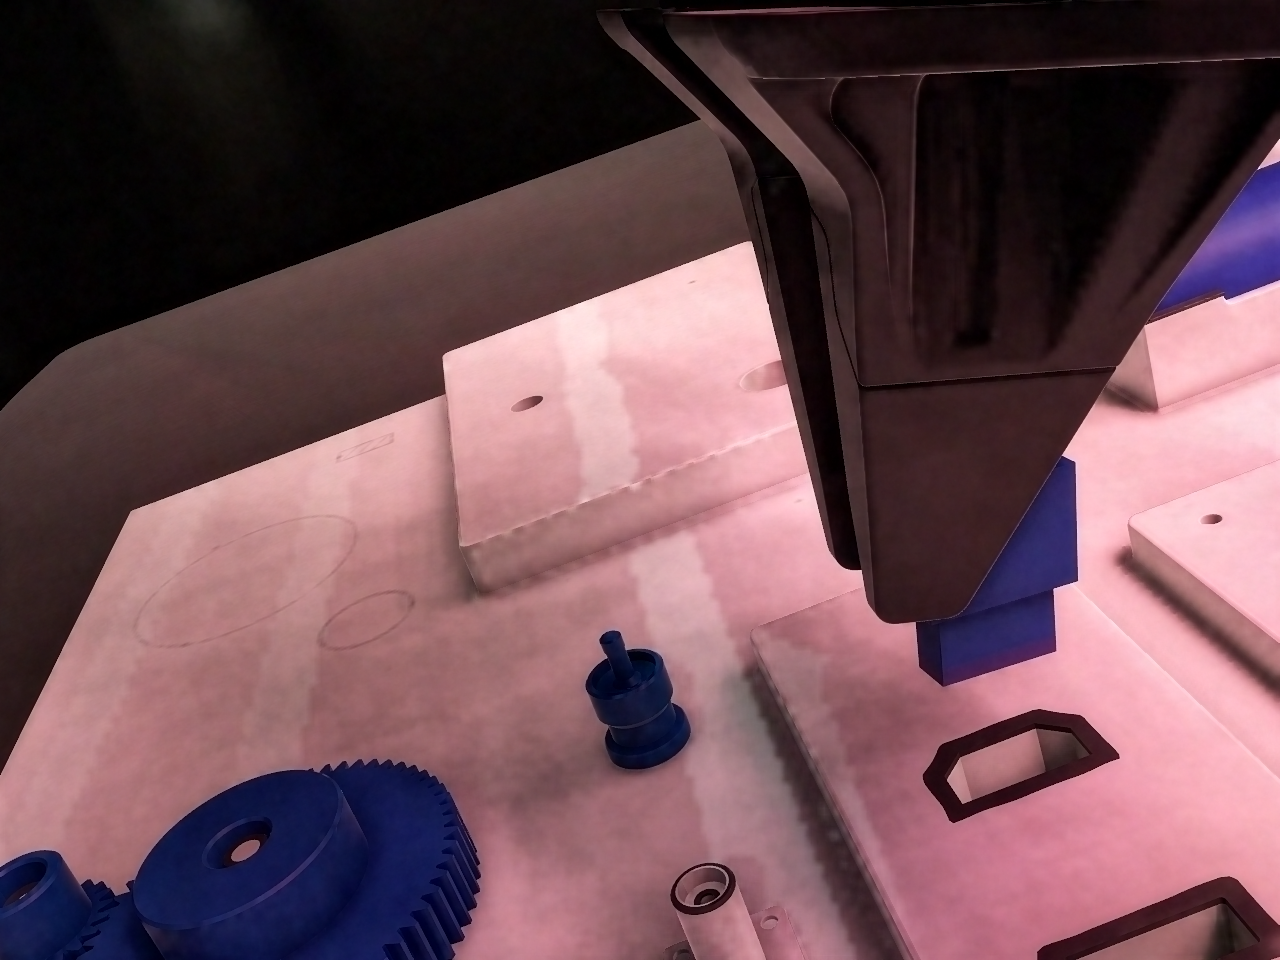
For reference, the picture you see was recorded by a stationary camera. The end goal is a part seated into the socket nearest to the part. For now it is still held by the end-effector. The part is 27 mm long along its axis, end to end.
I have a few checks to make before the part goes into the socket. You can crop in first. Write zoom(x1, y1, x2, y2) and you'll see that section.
zoom(850, 530, 1200, 880)
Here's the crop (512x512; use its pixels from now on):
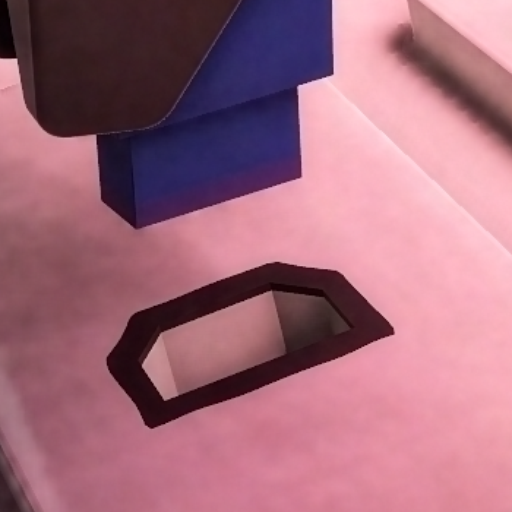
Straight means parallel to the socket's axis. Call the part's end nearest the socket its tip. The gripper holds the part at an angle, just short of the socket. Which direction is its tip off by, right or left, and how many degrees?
Left, 9.8 degrees
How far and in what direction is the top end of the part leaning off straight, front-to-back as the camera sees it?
5.1° away from the camera
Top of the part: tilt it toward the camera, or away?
Toward
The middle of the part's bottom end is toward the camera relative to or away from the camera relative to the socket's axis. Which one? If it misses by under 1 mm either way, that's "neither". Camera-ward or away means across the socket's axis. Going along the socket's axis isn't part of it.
Away
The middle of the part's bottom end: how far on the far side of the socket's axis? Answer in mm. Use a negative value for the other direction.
2
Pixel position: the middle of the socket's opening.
(236, 333)
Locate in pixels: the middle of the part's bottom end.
(195, 184)
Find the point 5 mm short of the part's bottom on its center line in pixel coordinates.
(192, 134)
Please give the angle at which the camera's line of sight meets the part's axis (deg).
60.5°
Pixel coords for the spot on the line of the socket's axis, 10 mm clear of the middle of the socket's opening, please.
(214, 246)
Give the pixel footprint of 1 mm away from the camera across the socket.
7.1
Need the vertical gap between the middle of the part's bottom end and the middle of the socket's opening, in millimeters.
16 mm
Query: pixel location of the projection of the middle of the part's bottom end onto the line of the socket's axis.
(200, 193)
